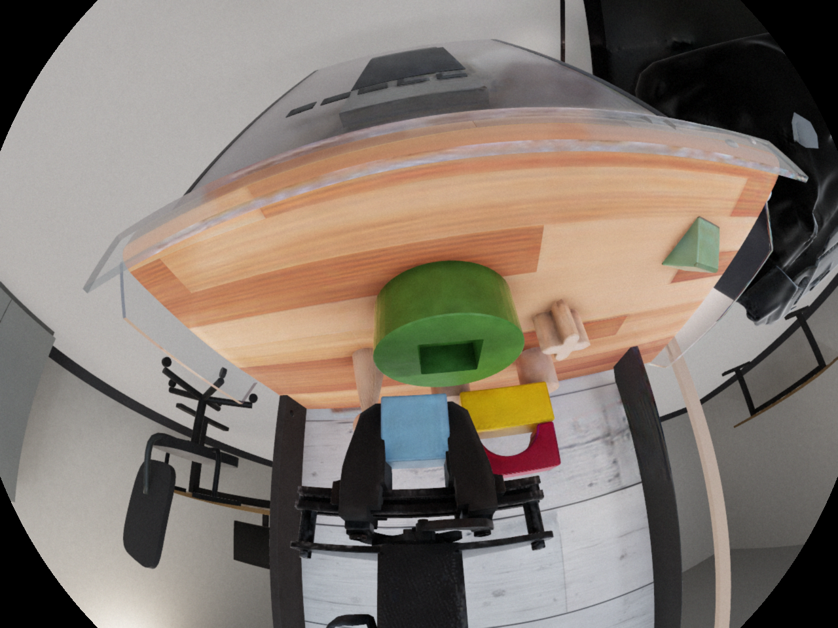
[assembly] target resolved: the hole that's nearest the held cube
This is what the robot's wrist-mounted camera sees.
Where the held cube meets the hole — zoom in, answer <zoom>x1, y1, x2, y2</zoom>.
<zoom>330, 280, 580, 530</zoom>
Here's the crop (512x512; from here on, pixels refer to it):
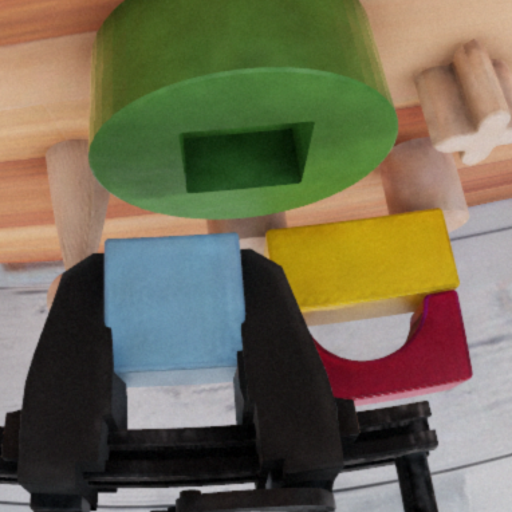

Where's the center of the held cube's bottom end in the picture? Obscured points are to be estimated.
[174, 257]

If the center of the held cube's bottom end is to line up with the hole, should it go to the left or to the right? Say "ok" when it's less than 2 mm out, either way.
right

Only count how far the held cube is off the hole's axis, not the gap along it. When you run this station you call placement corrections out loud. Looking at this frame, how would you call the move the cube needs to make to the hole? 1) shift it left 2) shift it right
2

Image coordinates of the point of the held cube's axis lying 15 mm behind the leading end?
[177, 319]

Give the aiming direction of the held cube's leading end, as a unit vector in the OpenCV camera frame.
[-0.04, -0.81, 0.58]

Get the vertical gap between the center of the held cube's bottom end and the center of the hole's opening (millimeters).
23.5

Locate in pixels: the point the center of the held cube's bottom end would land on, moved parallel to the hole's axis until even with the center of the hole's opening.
[169, 168]

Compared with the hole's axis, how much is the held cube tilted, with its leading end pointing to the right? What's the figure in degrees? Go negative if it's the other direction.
1

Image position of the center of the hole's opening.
[245, 160]

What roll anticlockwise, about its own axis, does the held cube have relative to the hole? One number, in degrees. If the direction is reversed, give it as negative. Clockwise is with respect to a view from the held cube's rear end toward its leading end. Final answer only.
-2

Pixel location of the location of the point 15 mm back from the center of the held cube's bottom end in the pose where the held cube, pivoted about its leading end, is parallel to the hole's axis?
[177, 319]
